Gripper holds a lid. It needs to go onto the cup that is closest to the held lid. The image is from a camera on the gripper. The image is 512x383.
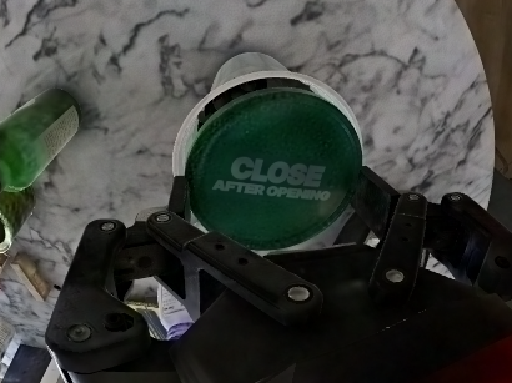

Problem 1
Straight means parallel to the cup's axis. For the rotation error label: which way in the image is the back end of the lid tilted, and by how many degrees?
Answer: Right, 3.6°

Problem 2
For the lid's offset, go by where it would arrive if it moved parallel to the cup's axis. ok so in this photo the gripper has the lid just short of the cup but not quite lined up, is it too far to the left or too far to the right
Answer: too far to the right

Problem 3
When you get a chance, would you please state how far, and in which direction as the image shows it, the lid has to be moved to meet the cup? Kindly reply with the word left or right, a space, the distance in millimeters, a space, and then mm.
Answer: left 1.3 mm

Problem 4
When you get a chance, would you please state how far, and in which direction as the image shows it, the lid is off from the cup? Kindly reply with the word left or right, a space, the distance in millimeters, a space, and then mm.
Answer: right 1.3 mm
